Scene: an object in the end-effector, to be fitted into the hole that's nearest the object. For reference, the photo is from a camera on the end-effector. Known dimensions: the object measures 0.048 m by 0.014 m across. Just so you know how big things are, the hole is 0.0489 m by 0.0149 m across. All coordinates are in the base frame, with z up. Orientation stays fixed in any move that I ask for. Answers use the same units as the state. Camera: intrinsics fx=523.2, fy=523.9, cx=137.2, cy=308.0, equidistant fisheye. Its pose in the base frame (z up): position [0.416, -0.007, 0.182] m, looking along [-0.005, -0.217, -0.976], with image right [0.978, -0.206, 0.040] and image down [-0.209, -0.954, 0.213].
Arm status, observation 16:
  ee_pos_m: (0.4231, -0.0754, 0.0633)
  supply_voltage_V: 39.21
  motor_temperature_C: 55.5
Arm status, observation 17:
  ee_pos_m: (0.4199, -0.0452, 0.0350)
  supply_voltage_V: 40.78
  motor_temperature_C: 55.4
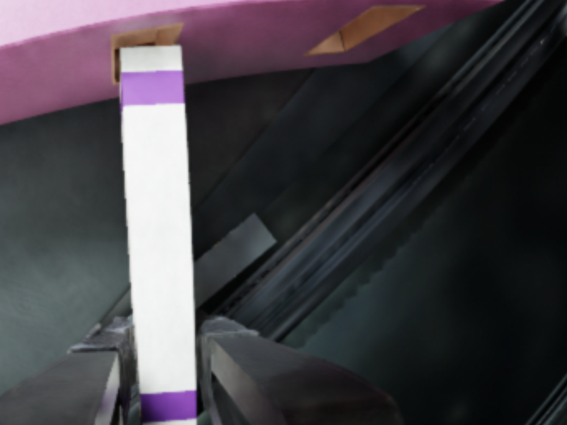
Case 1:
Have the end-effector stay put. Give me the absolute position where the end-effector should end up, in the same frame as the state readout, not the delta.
(0.4199, -0.0452, 0.0350)
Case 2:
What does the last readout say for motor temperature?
55.4 C
